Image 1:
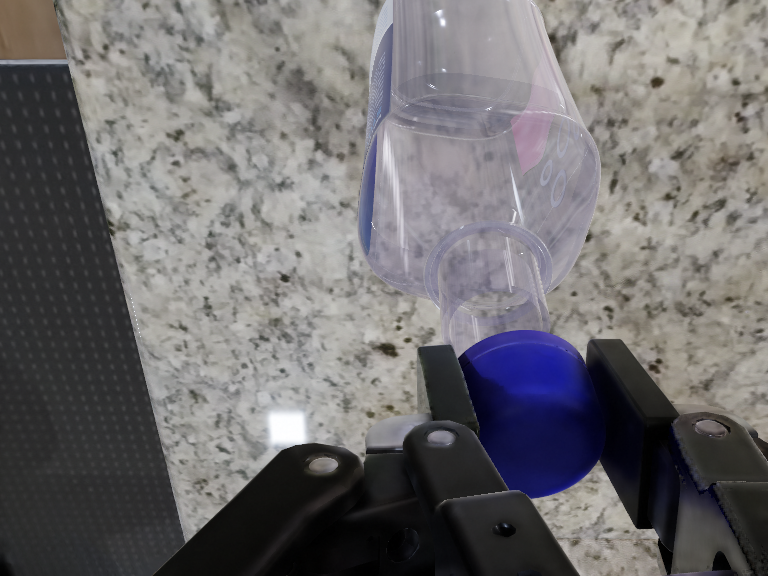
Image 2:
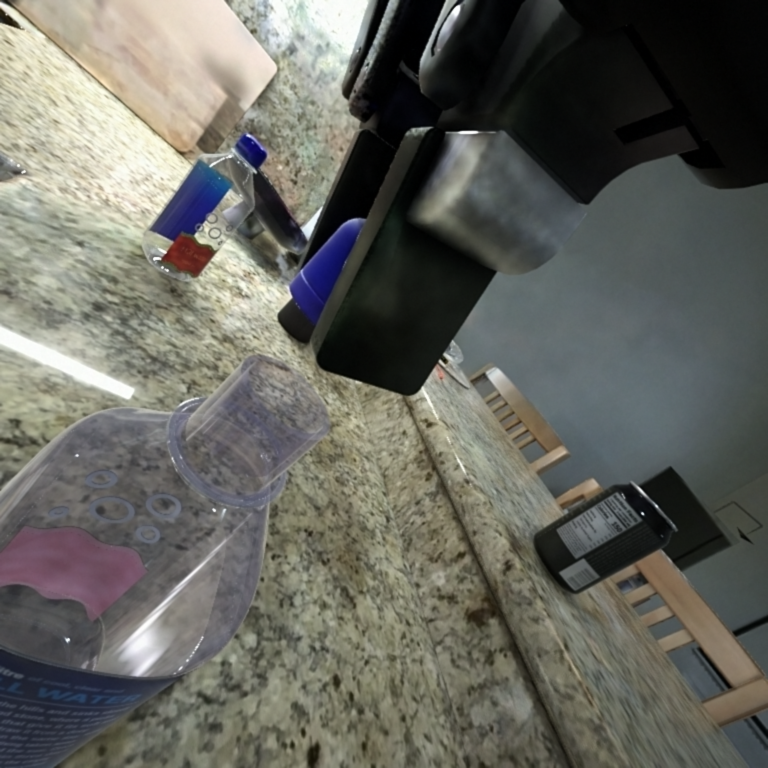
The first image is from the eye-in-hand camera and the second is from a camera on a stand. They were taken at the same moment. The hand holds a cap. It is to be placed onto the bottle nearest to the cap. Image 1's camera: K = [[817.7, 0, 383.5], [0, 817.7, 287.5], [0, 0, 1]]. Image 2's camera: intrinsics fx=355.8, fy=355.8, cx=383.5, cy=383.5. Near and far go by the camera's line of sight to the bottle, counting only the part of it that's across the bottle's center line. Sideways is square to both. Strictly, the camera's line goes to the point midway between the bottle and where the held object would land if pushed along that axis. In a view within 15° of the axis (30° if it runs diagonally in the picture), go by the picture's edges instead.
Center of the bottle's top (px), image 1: (495, 328)
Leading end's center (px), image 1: (515, 386)
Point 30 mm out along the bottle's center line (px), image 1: (509, 422)
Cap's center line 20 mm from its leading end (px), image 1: (534, 455)
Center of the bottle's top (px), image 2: (289, 395)
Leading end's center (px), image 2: (344, 332)
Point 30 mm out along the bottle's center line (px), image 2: (382, 305)
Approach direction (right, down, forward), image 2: [-0.72, 0.64, 0.27]
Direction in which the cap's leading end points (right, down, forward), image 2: [-0.69, 0.69, 0.23]
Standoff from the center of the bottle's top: 20 mm
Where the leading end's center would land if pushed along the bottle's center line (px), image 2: (287, 388)
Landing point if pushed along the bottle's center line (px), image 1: (505, 327)
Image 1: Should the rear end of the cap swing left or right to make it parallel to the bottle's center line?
Left
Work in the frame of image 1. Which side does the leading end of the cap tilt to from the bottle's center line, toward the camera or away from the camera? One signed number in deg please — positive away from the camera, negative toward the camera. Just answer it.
1
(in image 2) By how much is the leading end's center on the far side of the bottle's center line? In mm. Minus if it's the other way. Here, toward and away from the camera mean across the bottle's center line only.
2
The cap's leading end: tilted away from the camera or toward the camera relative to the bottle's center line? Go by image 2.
Toward
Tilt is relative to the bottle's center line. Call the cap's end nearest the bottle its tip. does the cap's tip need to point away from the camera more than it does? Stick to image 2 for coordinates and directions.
yes
